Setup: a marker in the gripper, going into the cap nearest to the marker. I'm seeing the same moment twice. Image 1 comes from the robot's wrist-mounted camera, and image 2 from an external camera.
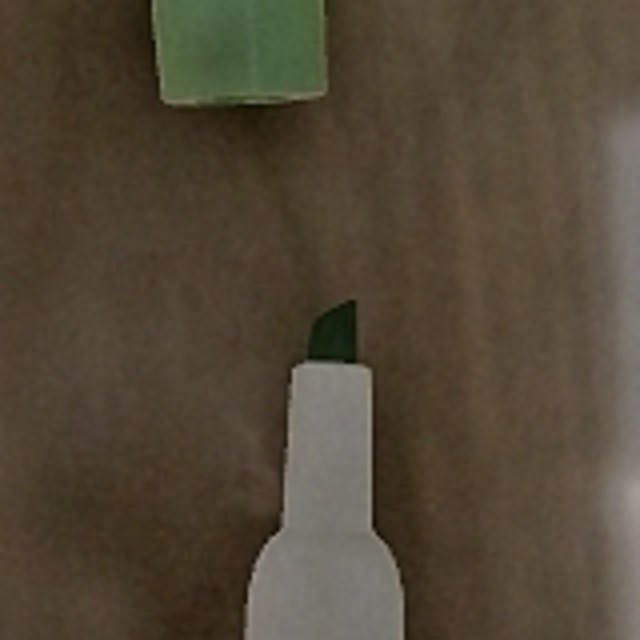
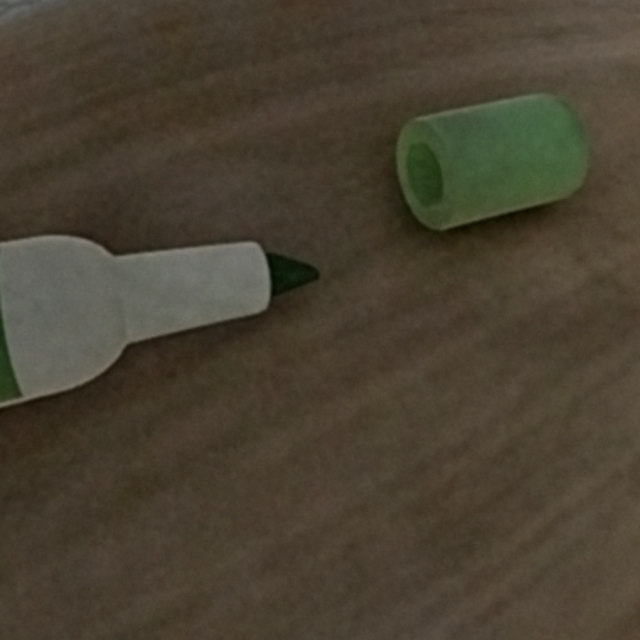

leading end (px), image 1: (341, 300)
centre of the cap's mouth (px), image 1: (244, 98)
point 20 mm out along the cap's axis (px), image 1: (258, 311)
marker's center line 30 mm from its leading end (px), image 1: (333, 597)
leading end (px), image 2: (315, 271)
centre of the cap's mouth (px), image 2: (424, 175)
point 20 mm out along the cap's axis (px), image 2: (285, 214)
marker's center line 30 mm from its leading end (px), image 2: (58, 315)
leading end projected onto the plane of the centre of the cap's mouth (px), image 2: (453, 226)
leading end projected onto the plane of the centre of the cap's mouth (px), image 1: (331, 95)

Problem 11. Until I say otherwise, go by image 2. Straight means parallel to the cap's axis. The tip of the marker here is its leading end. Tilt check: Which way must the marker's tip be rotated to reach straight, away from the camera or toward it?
The tip must be rotated 5° toward the camera.

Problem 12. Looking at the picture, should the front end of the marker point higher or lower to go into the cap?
higher

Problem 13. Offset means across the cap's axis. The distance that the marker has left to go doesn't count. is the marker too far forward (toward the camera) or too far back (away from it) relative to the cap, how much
too far forward, 3.9 mm

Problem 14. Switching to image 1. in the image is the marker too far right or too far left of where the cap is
too far right

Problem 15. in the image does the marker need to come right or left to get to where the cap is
left

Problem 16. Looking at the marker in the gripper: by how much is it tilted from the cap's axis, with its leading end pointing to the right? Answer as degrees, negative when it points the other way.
5
